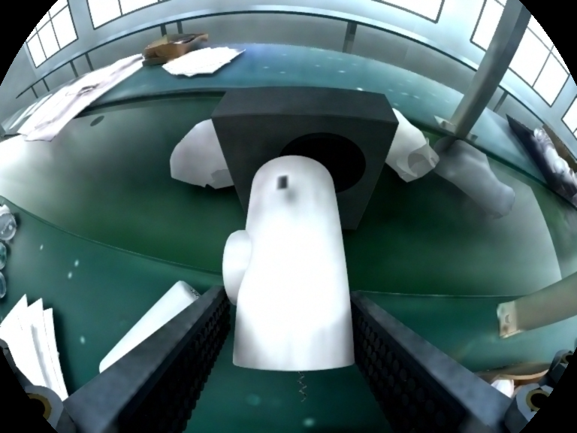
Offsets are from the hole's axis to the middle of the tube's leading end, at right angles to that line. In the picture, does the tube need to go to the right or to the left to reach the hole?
It needs to go to the right.
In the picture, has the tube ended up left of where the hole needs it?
Yes
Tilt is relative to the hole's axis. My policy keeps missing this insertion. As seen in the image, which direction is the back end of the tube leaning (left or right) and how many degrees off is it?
Right, 5 degrees
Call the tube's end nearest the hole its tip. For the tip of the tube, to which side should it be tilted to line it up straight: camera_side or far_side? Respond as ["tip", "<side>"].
["tip", "camera_side"]
